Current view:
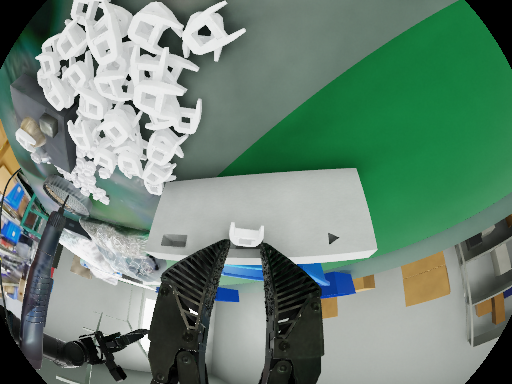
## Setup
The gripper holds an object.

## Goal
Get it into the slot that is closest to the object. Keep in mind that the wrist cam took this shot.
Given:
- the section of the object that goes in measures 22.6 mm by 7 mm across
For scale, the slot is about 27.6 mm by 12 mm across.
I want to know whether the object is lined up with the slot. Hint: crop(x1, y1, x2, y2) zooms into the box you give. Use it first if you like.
crop(210, 200, 310, 300)
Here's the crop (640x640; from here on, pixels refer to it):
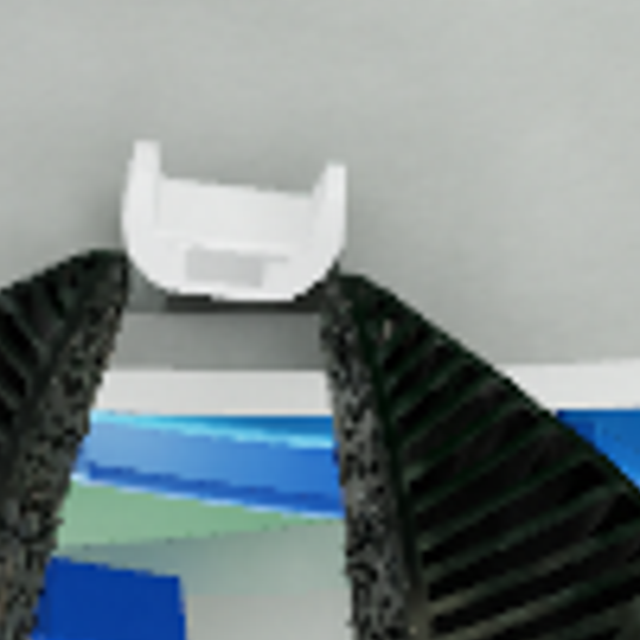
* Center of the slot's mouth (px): (230,269)
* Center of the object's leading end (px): (224,271)
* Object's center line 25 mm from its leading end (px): (235,198)
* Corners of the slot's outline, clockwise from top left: (129,226), (342,222), (339,314), (119,314)
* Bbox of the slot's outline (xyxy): [119, 222, 342, 314]
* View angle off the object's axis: 17 deg
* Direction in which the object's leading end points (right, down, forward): [-0.10, 0.53, 0.84]
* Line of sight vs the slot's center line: 24 deg
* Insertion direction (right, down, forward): [0.17, 0.56, 0.81]
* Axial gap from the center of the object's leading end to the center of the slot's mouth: 4.6 mm
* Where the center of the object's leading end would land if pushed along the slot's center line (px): (232,283)

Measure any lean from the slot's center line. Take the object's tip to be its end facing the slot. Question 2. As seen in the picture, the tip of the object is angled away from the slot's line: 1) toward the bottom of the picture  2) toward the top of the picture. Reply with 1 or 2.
2

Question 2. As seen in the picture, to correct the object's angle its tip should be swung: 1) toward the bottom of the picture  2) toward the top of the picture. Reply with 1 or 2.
1

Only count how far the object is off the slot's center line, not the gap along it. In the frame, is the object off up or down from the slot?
down

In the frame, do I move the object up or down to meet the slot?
up

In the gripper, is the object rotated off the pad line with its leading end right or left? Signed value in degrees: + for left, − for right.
2

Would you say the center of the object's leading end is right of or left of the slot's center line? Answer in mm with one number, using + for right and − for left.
0.3

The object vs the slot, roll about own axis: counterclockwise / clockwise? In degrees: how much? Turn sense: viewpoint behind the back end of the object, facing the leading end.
Clockwise, 2 deg

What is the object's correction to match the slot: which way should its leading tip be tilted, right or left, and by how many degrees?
Right, 16 degrees

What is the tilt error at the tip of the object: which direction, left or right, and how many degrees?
Left, 16°
